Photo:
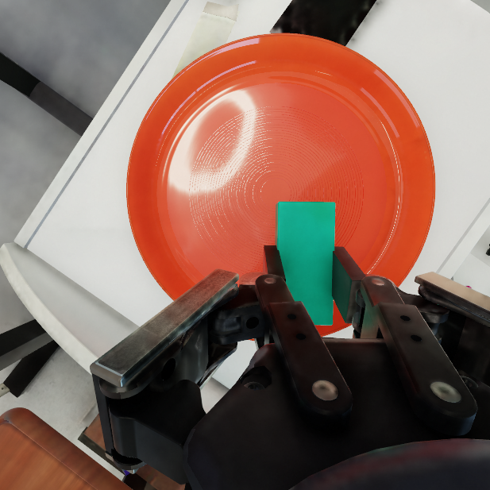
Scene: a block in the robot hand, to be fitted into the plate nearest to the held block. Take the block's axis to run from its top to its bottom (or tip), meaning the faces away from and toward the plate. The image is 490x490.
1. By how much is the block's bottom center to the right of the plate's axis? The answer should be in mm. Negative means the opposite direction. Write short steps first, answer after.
Bottom at (300, 260), plate at (277, 191)
Gap along the axis ≈ 21.7 mm
Pushed straight in, it lands at (294, 257)
Its miss has a component of 17.2 px to the right
Scale that way ≈ 1.68 px/mm
Offset = 17.2 / 1.68 = 10.2 mm
=> +10.2
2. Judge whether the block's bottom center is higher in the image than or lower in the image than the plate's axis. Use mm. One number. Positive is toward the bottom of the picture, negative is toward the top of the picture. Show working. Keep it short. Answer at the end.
Bottom at (300, 260), plate at (277, 191)
Gap along the axis ≈ 21.7 mm
Pushed straight in, it lands at (294, 257)
Its miss has a component of 65.6 px toward the bottom of the picture
Scale that way ≈ 1.67 px/mm
Offset = 65.6 / 1.67 = 39.3 mm
=> +39.3
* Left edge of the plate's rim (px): (128, 192)
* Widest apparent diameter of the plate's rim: 302 px
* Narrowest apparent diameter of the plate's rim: 295 px
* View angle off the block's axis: 11 degrees
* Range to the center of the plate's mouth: 20.0 cm
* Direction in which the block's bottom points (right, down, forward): [0.03, -0.02, 1.00]
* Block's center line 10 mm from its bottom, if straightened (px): (304, 262)
